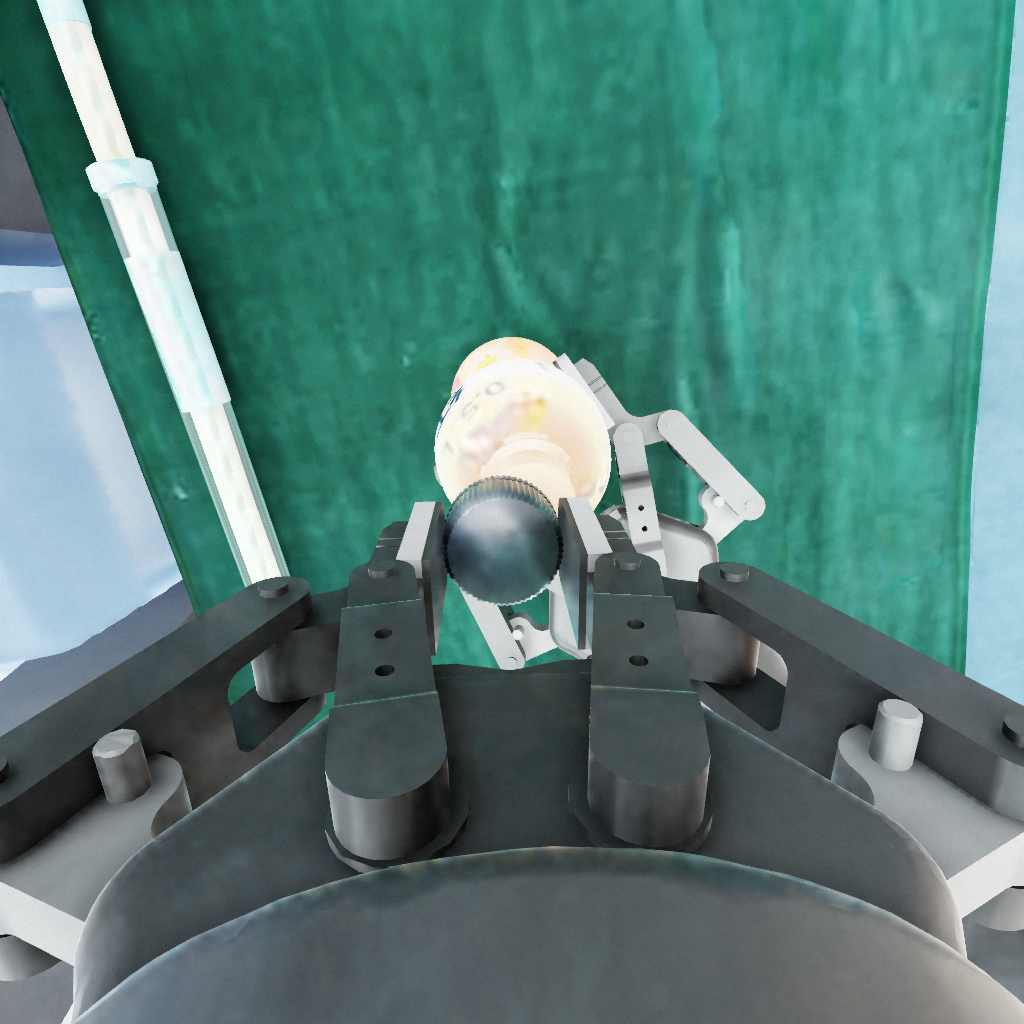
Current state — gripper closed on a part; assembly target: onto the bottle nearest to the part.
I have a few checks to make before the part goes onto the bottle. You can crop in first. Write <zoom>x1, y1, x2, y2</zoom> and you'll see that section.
<zoom>370, 390, 660, 680</zoom>
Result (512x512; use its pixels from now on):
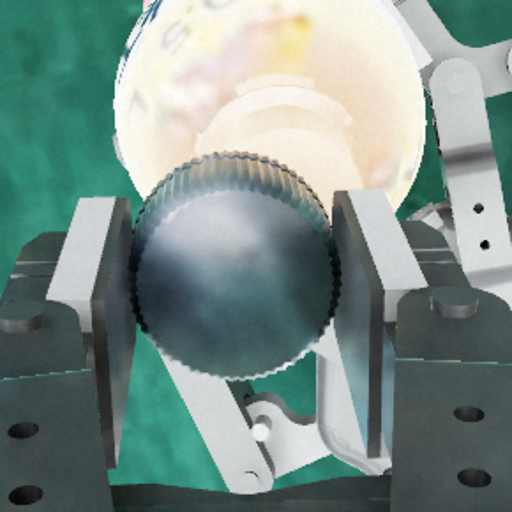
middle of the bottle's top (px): (288, 201)
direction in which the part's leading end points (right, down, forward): [-0.04, -0.27, 0.96]
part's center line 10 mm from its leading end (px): (233, 269)
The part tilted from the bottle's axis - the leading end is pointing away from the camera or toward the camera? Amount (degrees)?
4.1° away
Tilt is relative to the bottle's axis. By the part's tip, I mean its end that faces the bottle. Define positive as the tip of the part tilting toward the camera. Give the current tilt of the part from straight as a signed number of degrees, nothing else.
-4.1
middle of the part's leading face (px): (232, 248)
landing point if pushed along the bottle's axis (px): (230, 207)
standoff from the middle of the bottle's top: 18.3 mm
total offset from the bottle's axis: 9.6 mm
